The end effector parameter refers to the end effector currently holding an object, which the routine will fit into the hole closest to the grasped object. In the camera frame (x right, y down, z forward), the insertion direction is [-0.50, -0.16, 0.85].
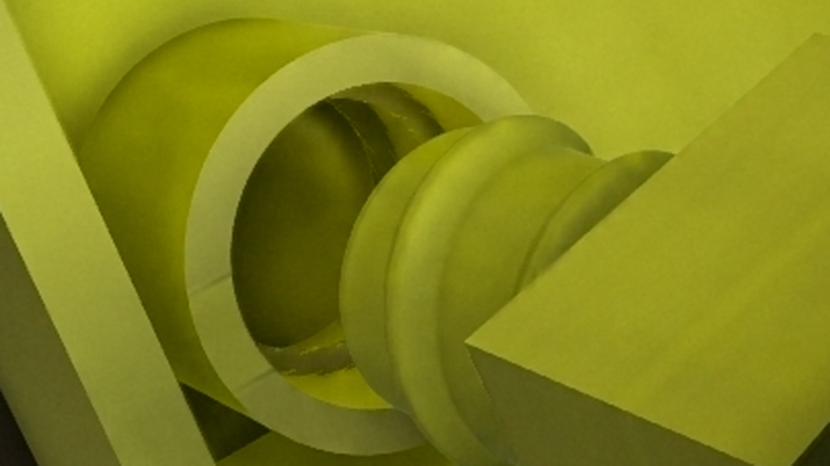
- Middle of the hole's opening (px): [384, 247]
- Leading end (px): [456, 270]
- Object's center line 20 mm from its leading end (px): [661, 350]
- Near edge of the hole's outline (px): [237, 201]
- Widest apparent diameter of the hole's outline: 331 px
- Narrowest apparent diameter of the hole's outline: 293 px
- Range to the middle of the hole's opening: 16.6 cm
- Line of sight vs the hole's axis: 27°
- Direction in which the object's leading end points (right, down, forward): [-0.66, -0.26, 0.71]
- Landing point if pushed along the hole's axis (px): [352, 238]
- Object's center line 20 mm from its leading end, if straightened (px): [611, 319]

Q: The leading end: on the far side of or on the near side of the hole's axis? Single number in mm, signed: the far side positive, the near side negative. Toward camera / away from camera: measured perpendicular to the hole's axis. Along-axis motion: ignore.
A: -2.8

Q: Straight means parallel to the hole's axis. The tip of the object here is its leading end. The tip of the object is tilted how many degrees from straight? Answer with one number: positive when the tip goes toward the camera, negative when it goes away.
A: +13°

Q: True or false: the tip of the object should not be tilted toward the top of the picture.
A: True

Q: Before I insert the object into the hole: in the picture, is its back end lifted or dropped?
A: Dropped
